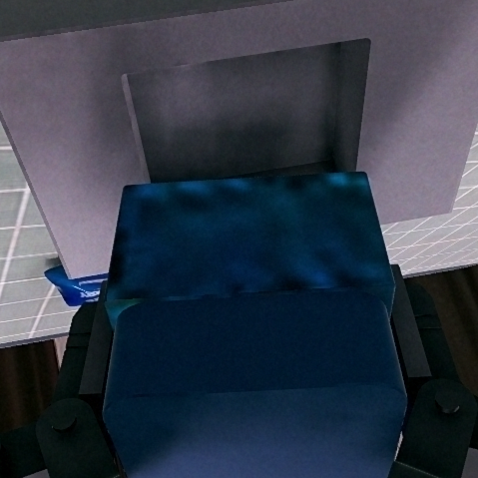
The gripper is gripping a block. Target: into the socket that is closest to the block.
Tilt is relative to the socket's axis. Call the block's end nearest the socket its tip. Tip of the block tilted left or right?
Right

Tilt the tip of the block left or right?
Left

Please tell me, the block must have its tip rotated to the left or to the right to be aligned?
To the left.

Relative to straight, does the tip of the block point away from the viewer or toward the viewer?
away

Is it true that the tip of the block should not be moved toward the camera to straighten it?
No

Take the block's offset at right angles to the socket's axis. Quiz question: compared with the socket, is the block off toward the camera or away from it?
Away from it

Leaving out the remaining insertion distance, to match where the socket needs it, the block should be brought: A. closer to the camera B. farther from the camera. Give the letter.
A

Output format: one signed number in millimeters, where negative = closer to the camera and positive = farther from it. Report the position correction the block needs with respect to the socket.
-20.8

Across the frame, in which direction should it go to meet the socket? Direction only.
right
